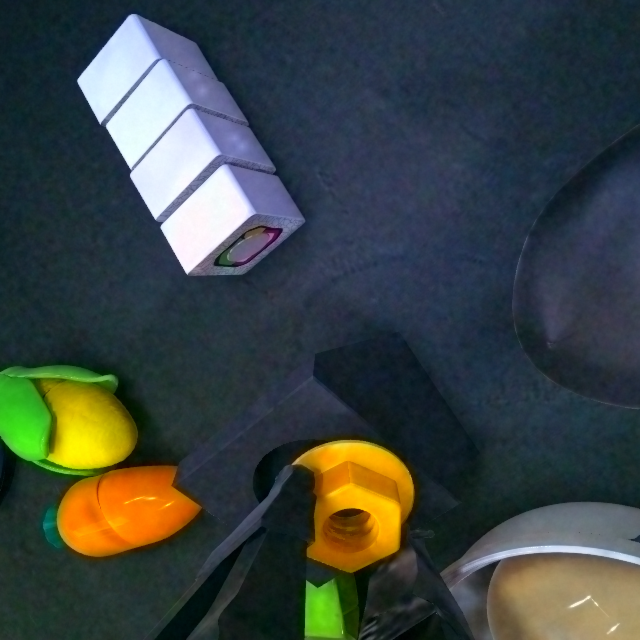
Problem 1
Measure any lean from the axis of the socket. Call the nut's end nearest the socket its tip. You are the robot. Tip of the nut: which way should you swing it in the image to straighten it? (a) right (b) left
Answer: a
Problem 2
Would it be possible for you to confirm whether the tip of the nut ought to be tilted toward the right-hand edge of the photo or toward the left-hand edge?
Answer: It ought to be tilted toward the right-hand edge.
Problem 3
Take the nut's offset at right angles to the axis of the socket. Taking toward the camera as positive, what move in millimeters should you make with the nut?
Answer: -14.9 mm
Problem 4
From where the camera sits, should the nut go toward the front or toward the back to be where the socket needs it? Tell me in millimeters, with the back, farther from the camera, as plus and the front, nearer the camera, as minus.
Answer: +14.9 mm
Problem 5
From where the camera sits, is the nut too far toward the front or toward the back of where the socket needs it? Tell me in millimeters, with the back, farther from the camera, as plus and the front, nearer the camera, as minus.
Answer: -14.9 mm
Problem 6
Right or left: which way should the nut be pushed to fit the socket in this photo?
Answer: It should be pushed to the left.
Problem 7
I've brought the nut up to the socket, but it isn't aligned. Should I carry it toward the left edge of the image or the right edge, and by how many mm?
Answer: The left edge, 8.8 mm
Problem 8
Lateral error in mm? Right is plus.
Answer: 8.8 mm
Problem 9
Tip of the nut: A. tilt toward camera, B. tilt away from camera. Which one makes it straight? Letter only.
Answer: A
